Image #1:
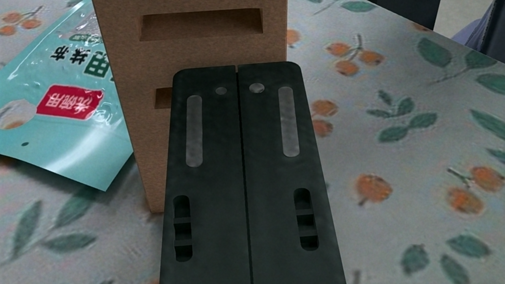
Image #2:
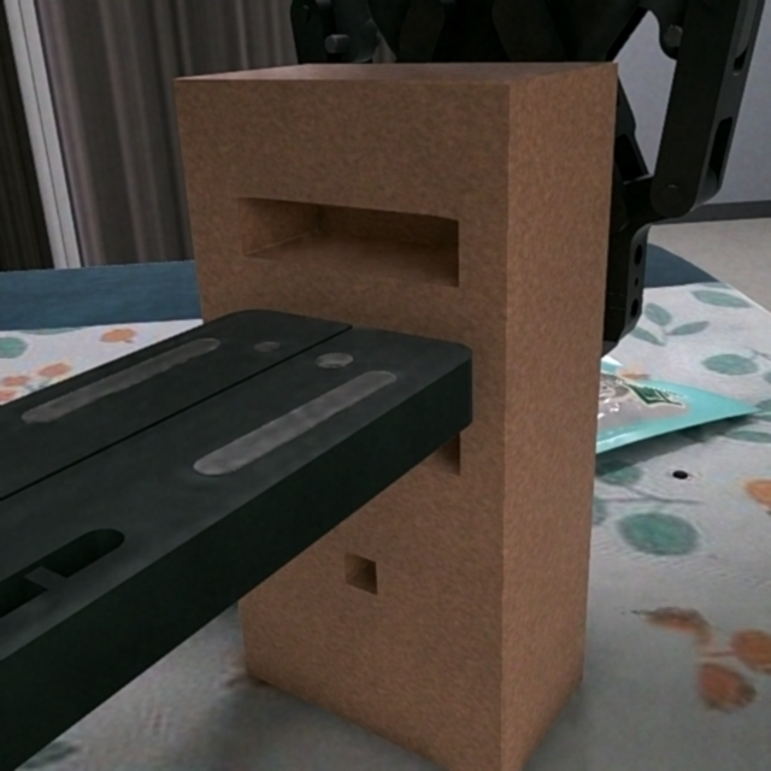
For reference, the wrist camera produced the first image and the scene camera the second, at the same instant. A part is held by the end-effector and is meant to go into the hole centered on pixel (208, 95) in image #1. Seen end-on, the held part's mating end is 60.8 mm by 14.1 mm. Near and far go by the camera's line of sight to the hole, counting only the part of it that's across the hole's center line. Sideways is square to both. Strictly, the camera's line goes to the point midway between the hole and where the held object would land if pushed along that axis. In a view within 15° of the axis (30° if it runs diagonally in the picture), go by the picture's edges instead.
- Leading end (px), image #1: (237, 75)
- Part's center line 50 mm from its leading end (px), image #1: (242, 148)
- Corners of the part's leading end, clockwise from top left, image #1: (179, 69), (293, 60), (292, 82), (183, 90)
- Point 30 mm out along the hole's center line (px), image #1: (208, 133)
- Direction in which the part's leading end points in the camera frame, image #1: [-0.07, -0.71, 0.70]
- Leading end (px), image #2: (358, 355)
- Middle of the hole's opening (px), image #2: (351, 419)
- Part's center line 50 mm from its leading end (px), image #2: (182, 450)
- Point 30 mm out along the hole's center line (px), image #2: (270, 469)
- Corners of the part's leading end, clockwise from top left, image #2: (256, 307), (473, 345), (474, 410), (263, 364)
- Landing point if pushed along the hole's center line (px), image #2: (403, 331)
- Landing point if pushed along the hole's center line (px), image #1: (235, 55)
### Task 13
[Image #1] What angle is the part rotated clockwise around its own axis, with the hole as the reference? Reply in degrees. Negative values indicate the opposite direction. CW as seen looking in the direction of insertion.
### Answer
-1
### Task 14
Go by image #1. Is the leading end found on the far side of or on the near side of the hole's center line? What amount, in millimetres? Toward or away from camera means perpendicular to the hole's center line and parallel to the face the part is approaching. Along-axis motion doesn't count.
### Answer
Near side, 26 mm
